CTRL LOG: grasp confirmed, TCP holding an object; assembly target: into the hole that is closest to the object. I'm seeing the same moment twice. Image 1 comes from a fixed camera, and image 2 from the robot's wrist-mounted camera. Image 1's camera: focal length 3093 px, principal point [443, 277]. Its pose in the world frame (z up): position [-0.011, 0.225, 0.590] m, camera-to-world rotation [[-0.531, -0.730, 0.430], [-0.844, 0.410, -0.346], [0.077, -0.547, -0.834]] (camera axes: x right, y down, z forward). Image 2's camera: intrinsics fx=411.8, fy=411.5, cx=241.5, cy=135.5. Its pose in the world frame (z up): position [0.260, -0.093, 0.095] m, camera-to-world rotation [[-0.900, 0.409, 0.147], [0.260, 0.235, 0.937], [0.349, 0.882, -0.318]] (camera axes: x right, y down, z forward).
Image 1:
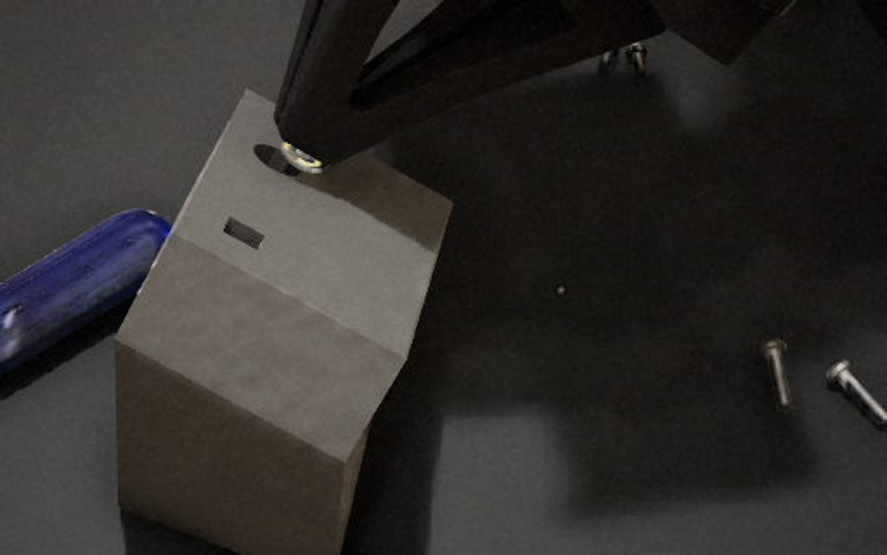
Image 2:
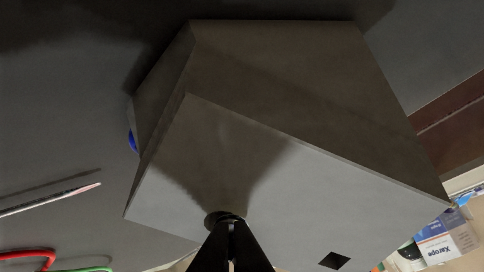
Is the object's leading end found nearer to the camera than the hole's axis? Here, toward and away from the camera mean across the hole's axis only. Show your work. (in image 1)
Image 1: leading end at [299, 162], hole at [277, 160]
Image 2: leading end at [231, 222], hole at [222, 223]
Let g be the gap along the axis, d the offset away from image 1's camera, and s the offset to the right in image 1
s ≈ 4.2 mm
In image 1 it looks 1.8 mm out along the axis: 0.92 g + 0.38 d = 1.8
In image 2 it looks 2.7 mm across the axis (right is positive): -0.91 d + 0.41 s = 2.7
Solving: g = 2.4 mm, d = -1.1 mm
Answer: yes
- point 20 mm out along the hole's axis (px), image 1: [322, 79]
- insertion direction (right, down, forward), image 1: [-0.47, 0.79, 0.39]
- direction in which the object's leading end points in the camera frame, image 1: [-0.47, 0.79, 0.39]
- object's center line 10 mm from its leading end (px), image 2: [229, 252]
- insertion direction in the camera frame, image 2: [0.02, -0.63, 0.78]
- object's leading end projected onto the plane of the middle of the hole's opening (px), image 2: [231, 216]
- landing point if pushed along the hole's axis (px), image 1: [294, 172]
